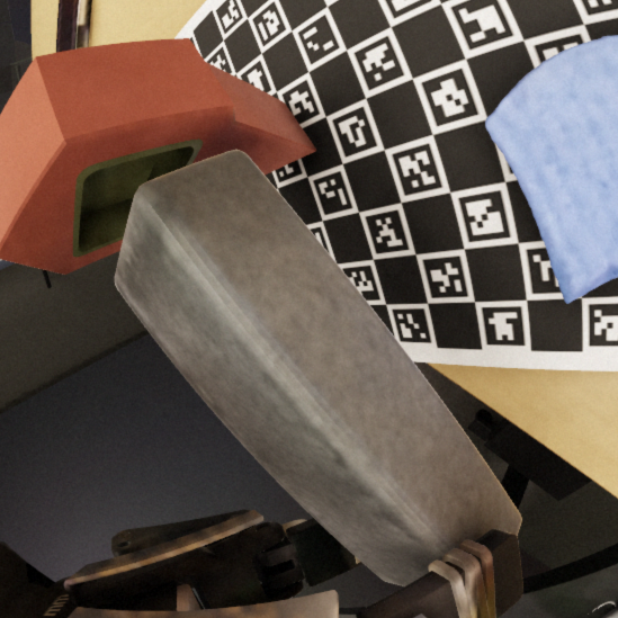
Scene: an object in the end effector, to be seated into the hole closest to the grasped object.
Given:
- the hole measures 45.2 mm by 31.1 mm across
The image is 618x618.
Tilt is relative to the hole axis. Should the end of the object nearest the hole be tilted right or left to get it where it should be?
right
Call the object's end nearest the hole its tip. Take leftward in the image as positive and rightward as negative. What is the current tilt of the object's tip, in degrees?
8.0°
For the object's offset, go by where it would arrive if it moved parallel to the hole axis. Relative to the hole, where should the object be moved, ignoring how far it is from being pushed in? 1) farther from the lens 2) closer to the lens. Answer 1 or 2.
1
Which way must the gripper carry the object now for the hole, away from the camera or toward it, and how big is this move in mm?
Away from the camera, 16 mm.
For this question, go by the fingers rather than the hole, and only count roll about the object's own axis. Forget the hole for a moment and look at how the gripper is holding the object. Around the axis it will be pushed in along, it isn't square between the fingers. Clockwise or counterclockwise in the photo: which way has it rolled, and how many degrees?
clockwise, 17.0 degrees
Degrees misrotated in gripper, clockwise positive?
+17.0°
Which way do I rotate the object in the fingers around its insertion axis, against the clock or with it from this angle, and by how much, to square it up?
Against the clock, 17.0°
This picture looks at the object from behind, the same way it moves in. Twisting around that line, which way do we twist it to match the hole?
Counterclockwise.
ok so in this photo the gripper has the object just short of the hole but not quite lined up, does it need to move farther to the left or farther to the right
farther to the left
